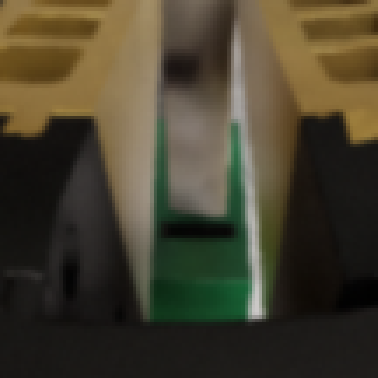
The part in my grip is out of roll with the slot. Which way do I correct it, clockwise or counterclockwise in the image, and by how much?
Counterclockwise, by 8.6°.
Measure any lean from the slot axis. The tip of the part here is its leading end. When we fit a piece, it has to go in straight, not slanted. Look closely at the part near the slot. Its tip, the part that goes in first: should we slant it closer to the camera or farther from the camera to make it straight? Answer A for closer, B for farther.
A
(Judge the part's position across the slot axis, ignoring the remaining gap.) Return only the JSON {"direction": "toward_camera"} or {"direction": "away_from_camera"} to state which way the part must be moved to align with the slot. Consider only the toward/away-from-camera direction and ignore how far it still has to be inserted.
{"direction": "toward_camera"}
